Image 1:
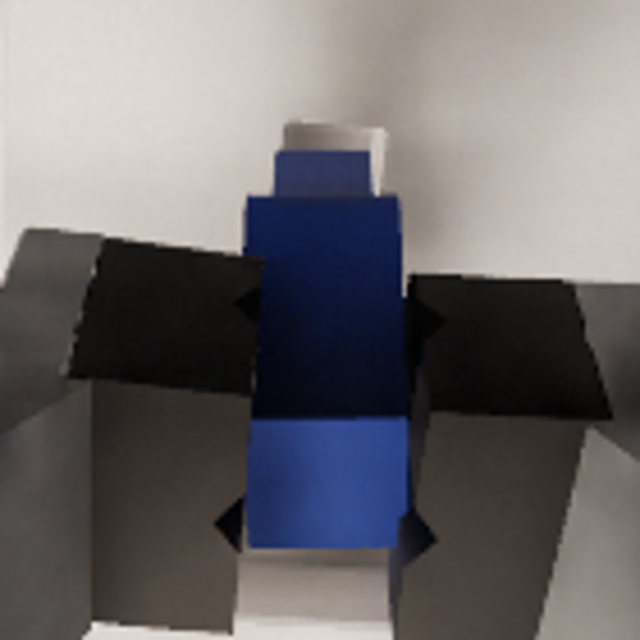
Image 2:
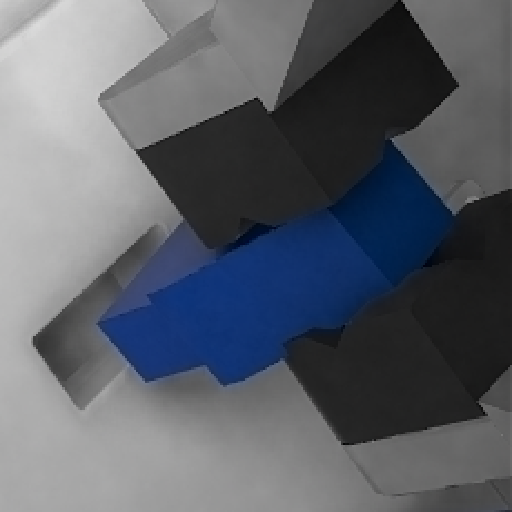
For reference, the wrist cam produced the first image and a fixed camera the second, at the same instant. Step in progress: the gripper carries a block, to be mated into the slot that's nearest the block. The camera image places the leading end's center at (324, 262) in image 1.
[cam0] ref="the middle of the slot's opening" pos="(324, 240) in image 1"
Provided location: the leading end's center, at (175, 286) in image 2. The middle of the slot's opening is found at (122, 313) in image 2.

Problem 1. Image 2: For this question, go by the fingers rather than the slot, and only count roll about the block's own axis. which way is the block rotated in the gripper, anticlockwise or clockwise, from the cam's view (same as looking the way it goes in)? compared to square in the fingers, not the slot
anticlockwise

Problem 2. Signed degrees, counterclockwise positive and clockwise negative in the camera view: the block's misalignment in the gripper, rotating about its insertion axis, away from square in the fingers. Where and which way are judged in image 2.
6°

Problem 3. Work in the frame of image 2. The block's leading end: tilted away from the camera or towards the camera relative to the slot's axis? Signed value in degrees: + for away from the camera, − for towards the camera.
0

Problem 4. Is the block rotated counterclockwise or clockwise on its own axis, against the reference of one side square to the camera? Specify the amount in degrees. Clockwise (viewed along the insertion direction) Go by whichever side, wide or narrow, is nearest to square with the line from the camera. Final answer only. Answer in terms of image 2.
counterclockwise, 24°

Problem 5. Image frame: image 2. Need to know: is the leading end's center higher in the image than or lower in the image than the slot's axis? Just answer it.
higher

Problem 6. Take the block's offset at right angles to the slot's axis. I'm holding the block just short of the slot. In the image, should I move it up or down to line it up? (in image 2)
down

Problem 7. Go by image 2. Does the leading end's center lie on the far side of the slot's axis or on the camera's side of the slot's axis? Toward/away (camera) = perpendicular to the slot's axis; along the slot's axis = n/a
far side

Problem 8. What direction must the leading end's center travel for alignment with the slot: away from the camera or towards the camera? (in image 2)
towards

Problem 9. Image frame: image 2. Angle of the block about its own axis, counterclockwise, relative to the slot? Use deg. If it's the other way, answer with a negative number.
5

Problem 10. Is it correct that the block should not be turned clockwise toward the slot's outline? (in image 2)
No
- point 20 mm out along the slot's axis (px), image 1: (327, 388)
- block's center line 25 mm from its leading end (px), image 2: (382, 213)
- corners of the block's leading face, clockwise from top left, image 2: (203, 195), (251, 252), (146, 383), (95, 323)
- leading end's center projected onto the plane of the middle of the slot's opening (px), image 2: (131, 302)
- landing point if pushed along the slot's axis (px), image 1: (323, 222)

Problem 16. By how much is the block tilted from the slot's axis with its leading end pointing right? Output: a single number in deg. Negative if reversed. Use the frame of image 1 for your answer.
0

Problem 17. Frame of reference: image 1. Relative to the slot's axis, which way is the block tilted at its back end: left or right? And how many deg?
0°
